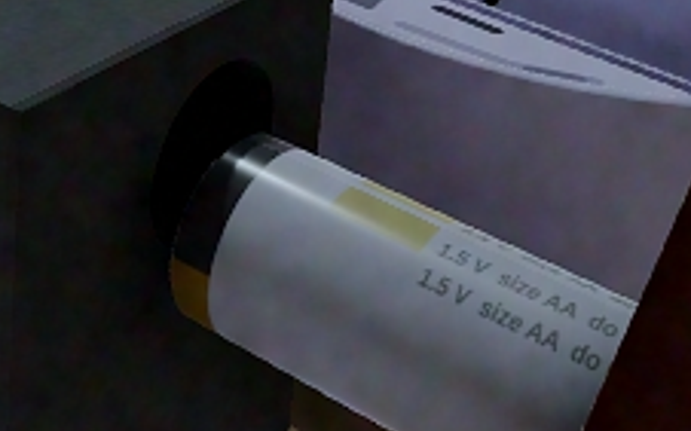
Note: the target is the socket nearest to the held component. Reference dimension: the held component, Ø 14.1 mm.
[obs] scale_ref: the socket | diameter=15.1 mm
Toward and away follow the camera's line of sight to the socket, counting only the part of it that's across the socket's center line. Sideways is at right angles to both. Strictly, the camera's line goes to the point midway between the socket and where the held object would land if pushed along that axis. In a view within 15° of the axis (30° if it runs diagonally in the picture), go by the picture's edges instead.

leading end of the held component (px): [225, 221]
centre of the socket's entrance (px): [215, 155]
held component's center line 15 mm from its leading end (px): [401, 311]
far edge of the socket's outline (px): [257, 177]
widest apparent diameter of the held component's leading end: 200 px
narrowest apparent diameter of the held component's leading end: 87 px
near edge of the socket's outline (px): [168, 131]
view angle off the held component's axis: 63.0 deg
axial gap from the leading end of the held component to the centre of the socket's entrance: 3 mm
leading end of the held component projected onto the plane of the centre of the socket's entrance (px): [193, 206]
